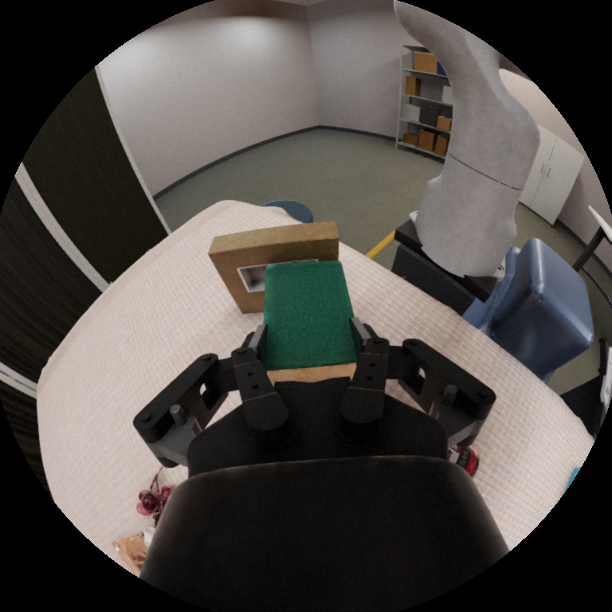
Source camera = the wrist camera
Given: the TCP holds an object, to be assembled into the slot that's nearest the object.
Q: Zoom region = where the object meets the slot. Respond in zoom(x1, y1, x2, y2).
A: zoom(210, 190, 420, 400)
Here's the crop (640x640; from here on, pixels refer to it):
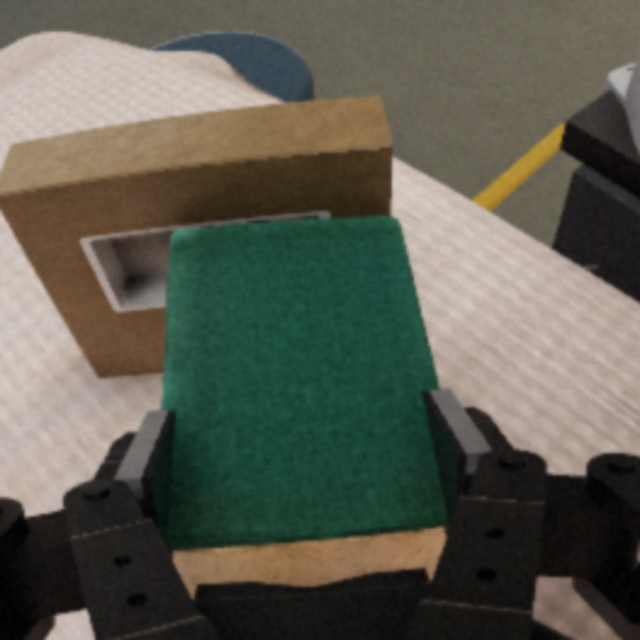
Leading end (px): [286, 257]
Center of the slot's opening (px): [211, 264]
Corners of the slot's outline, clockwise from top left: [88, 240], [320, 214], [326, 289], [120, 308]
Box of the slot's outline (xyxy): [88, 214, 326, 308]
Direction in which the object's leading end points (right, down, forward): [-0.05, -0.76, 0.65]
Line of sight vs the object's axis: 41°
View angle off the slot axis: 48°
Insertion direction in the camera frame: [-0.04, -0.83, 0.56]
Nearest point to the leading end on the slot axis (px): [211, 273]
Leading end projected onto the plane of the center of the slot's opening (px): [286, 249]
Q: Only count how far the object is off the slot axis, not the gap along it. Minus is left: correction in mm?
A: -23 mm
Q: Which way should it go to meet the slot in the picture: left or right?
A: Left
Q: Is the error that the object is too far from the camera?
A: No
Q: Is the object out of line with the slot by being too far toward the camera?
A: Yes
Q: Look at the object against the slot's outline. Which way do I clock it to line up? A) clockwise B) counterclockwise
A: B
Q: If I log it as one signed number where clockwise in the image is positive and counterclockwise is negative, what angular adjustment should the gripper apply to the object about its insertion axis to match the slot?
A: -3°
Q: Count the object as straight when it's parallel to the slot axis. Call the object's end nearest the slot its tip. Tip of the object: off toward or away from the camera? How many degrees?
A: Away, 7°
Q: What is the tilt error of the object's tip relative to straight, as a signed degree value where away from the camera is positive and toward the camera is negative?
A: +7°
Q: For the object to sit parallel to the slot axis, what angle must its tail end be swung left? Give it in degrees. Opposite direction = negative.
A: 0
